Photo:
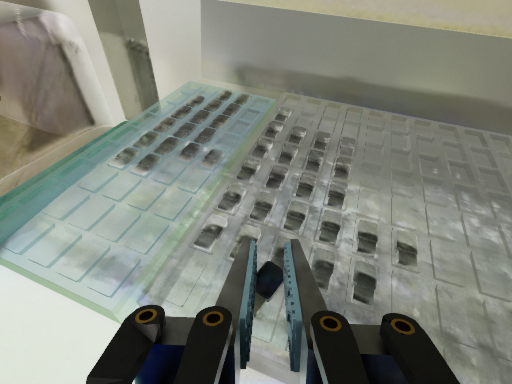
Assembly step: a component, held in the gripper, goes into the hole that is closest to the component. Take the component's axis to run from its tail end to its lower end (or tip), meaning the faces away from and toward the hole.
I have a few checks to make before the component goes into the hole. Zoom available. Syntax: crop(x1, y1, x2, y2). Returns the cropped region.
crop(200, 230, 340, 370)
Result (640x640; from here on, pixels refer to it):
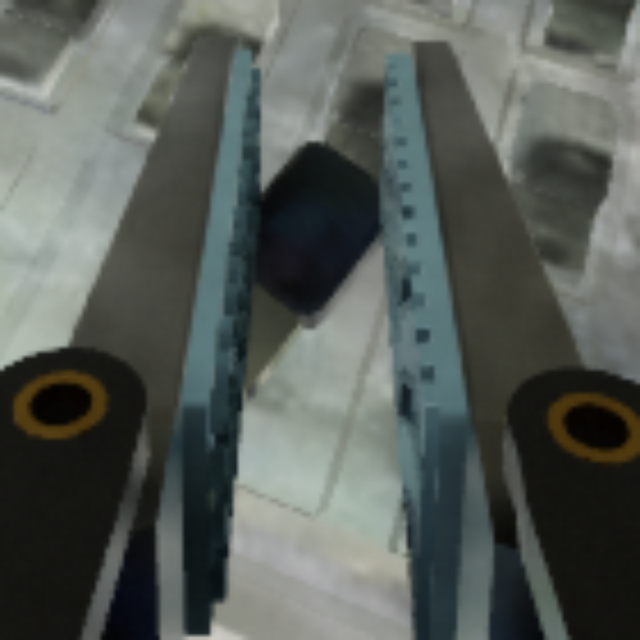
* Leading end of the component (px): (286, 274)
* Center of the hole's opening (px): (293, 354)
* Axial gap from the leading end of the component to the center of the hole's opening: 14 mm
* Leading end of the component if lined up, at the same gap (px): (300, 306)
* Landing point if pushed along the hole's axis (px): (280, 324)
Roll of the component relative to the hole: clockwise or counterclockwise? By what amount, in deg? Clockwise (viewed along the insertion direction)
Clockwise, 19 degrees
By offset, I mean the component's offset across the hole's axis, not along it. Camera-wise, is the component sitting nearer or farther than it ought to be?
farther
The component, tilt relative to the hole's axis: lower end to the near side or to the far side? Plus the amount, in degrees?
Far side, 7 degrees
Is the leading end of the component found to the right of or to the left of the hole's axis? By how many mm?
Left, 2 mm
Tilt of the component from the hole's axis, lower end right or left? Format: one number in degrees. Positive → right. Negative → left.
+4
